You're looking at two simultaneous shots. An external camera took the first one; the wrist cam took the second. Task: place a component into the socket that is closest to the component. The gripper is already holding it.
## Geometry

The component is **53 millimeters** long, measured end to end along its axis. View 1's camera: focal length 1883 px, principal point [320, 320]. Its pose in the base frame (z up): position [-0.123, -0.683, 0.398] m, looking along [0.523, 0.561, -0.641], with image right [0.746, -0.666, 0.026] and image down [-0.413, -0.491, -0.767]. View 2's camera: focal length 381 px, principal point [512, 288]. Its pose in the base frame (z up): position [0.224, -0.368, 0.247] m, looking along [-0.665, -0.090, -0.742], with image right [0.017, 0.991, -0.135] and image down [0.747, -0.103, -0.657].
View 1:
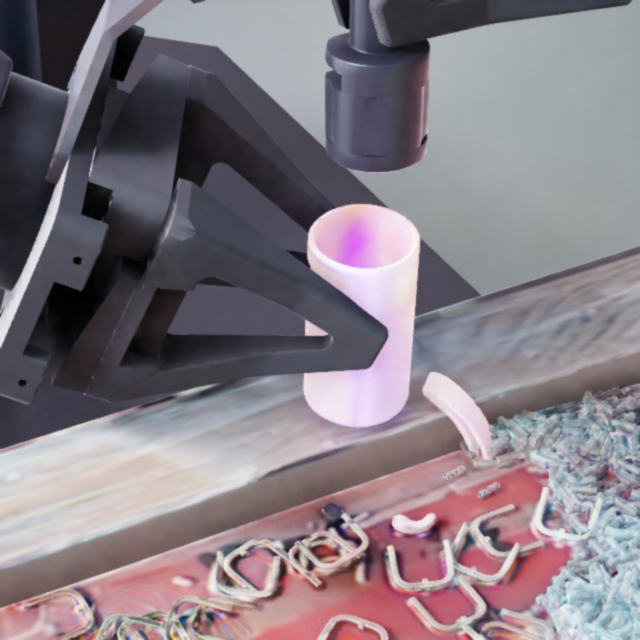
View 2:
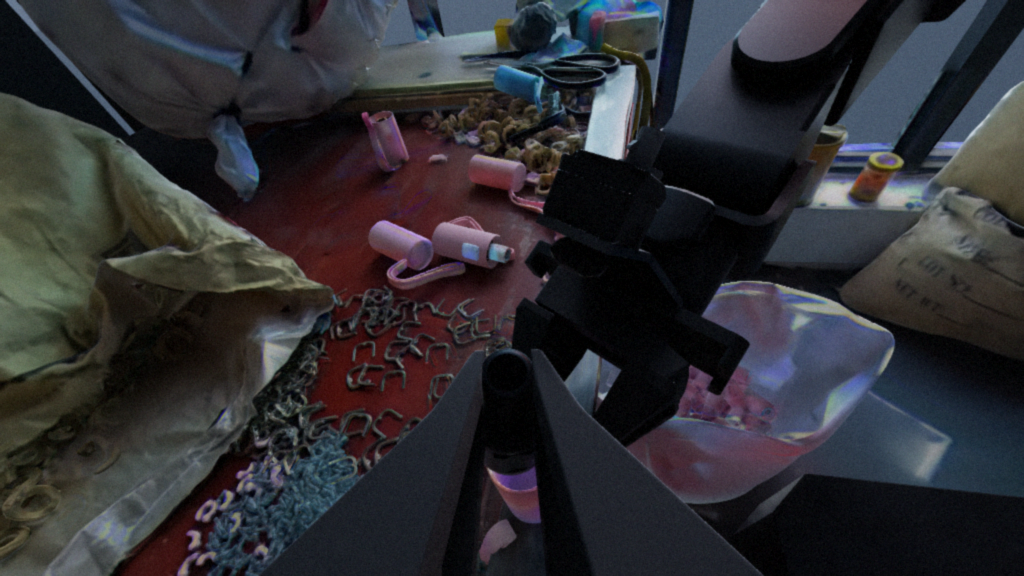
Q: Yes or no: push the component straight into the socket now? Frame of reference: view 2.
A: No. Tilt the component's top 5.2° left and 5.9° farther from the camera, pivoting on its lower end. Shift the component 1.3 mm right and 2.0 mm farther from the camera. Then guide it straight in.
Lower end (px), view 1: [376, 150]
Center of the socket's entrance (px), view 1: [364, 236]
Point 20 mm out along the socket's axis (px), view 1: [367, 178]
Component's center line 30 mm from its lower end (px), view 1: [377, 48]
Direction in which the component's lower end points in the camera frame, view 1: [0.00, 0.85, 0.53]
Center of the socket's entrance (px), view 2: [520, 454]
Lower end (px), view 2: [510, 435]
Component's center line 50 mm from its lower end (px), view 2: [507, 376]
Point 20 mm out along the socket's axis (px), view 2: [514, 437]
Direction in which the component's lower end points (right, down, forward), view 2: [0.01, 0.61, 0.79]
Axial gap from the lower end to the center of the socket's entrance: 28.2 mm
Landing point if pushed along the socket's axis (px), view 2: [519, 460]
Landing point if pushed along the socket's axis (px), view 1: [371, 234]
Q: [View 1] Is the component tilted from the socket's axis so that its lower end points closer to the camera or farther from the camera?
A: Closer
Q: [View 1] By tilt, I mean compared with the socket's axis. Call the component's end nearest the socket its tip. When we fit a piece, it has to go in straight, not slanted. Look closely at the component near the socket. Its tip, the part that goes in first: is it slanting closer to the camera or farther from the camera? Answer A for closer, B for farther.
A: A
